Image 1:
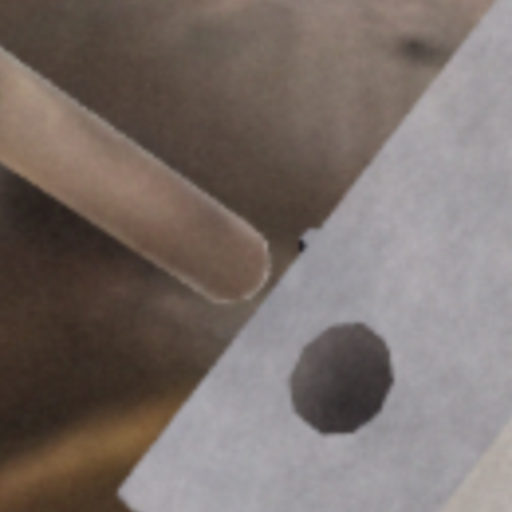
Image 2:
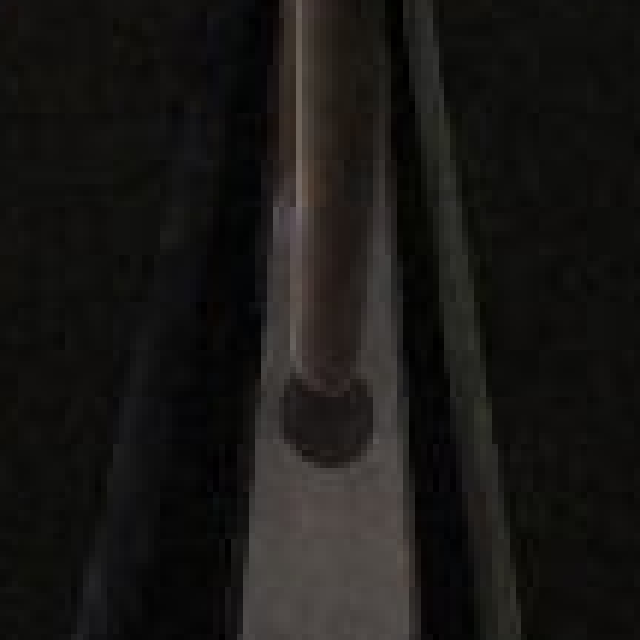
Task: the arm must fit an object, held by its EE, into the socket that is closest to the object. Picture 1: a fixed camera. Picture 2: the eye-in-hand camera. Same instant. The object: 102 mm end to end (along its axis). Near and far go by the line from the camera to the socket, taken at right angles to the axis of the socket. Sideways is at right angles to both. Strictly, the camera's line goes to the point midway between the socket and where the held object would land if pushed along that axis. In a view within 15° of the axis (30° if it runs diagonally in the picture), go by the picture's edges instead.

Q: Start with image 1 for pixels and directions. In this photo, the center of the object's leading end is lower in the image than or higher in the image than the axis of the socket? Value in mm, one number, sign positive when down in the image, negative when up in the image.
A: -2
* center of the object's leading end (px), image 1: (250, 275)
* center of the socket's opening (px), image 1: (341, 379)
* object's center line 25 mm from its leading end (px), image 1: (18, 121)
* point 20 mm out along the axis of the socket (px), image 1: (169, 257)
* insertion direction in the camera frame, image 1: [0.50, 0.39, 0.77]
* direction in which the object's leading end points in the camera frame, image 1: [0.52, 0.37, 0.77]
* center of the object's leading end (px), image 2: (328, 369)
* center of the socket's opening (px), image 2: (327, 414)
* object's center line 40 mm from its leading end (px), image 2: (323, 54)
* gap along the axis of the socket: 12 mm
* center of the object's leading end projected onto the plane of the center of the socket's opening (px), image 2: (331, 443)
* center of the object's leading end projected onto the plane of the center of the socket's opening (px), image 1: (353, 350)
